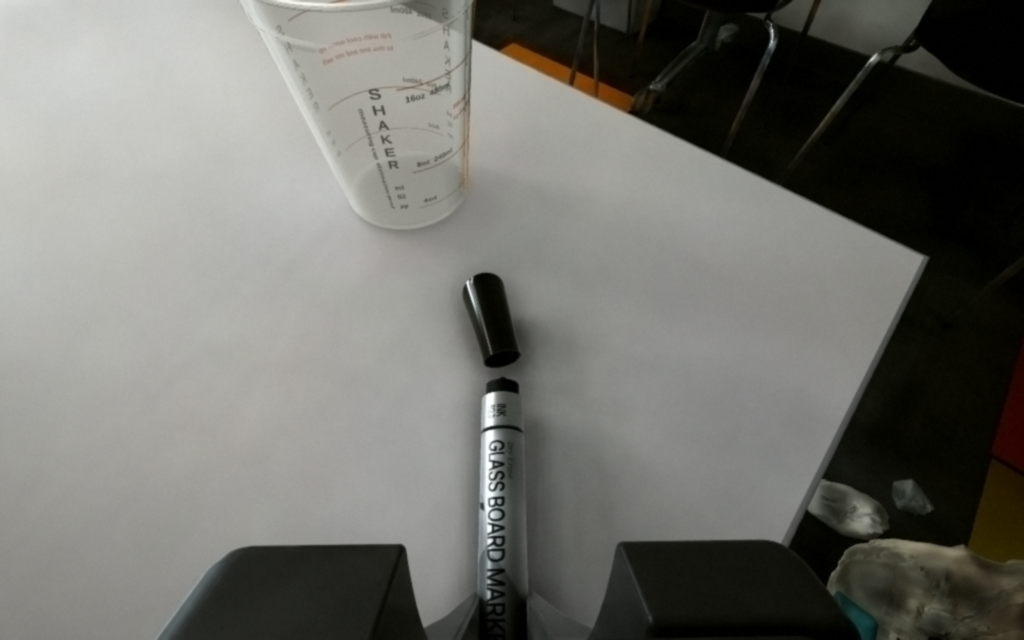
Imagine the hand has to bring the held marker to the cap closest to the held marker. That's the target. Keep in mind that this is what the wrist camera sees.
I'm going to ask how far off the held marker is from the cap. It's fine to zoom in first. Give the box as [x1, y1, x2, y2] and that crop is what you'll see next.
[410, 330, 590, 510]
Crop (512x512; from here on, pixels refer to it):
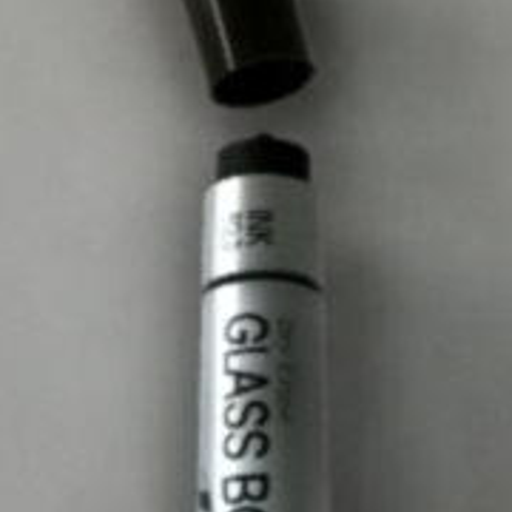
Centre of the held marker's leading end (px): (262, 133)
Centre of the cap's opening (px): (262, 82)
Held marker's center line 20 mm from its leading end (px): (263, 269)
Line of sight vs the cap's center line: 65°
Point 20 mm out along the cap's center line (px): (296, 206)
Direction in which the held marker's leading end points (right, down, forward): [-0.01, -0.84, 0.54]
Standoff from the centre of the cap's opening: 9.2 mm
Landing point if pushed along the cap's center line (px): (247, 77)
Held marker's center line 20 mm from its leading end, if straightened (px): (298, 266)

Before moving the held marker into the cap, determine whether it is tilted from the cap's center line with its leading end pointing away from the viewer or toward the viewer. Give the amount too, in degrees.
4° away

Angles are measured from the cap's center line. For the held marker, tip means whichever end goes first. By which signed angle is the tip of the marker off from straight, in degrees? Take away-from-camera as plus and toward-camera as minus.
+4°

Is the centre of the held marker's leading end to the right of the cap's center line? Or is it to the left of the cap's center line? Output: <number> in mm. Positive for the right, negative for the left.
-1.9

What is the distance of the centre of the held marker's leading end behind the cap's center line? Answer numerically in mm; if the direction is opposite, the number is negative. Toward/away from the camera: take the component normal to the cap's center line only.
-2.9
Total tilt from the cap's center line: 14°
